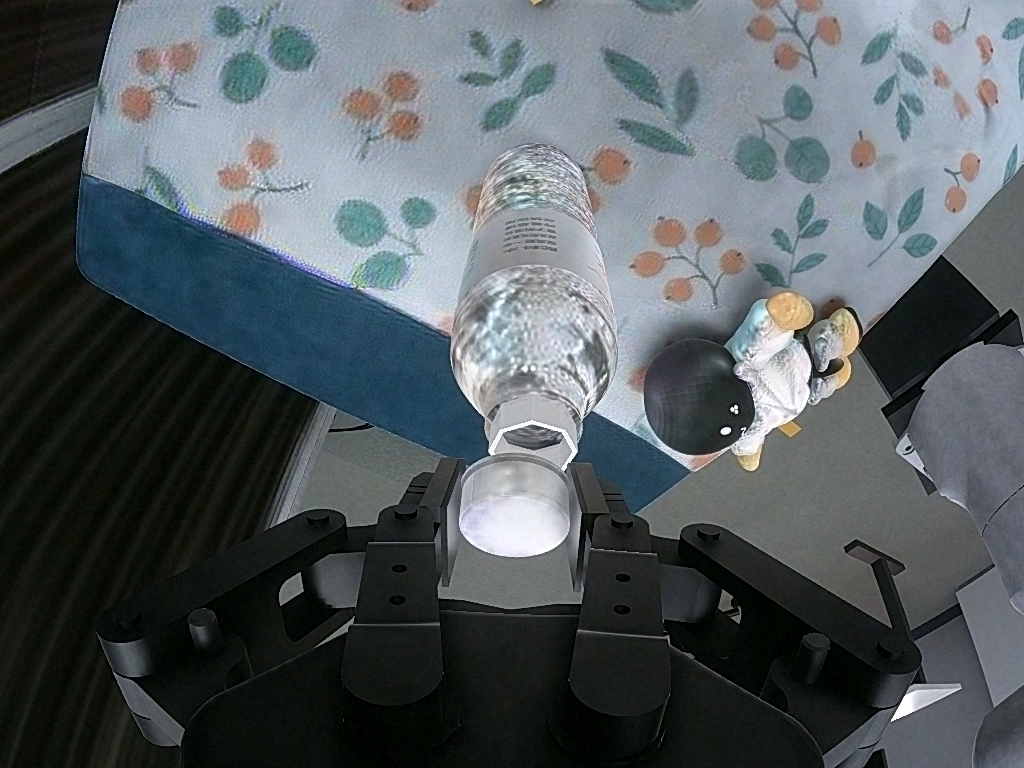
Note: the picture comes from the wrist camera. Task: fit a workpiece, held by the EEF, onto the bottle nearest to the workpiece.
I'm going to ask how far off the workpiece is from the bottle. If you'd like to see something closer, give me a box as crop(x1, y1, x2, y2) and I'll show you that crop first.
crop(440, 400, 640, 600)
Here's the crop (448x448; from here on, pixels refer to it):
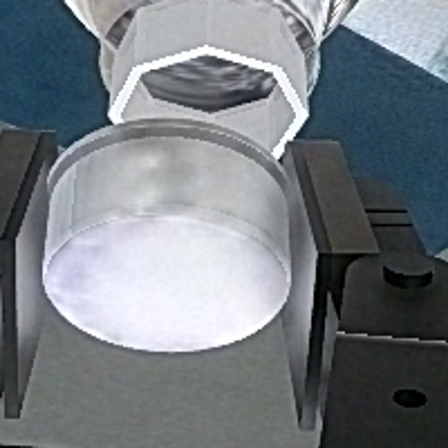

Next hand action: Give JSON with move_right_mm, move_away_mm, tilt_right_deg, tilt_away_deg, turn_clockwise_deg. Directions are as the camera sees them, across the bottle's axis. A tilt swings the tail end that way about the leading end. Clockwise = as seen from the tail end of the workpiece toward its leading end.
{"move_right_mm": 4.7, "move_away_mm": -4.8, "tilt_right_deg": 0, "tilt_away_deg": 2, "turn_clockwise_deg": 0}
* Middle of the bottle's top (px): x=208, y=116
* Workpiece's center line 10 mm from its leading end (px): x=166, y=264
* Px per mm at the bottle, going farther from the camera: 5.1
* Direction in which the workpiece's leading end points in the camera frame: [0.03, -0.64, 0.77]
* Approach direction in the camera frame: [0.04, -0.66, 0.75]
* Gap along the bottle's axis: 10.2 mm
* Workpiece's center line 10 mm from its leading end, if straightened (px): x=166, y=265
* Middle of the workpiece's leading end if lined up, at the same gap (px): x=207, y=177
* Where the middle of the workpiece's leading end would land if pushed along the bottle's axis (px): x=171, y=139
